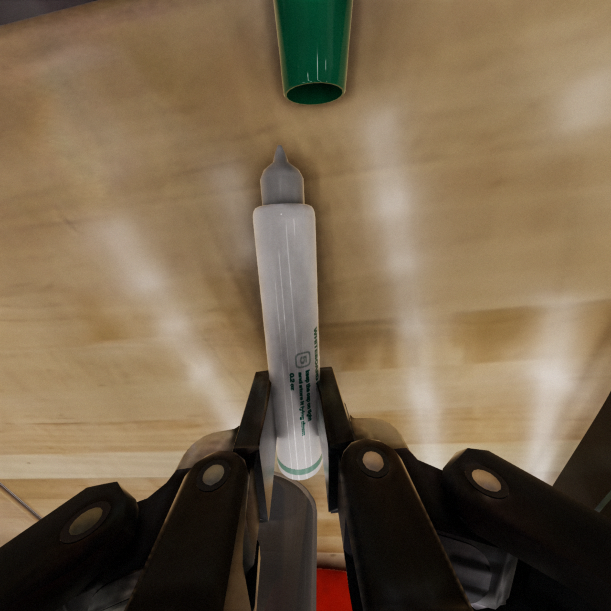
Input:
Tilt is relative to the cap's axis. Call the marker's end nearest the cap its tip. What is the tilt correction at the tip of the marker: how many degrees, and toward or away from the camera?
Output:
9° toward the camera

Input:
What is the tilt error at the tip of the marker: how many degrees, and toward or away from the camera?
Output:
9° away from the camera

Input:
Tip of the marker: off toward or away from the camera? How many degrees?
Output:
Away, 9°

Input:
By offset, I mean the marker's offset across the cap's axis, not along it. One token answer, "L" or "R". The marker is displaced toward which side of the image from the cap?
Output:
L
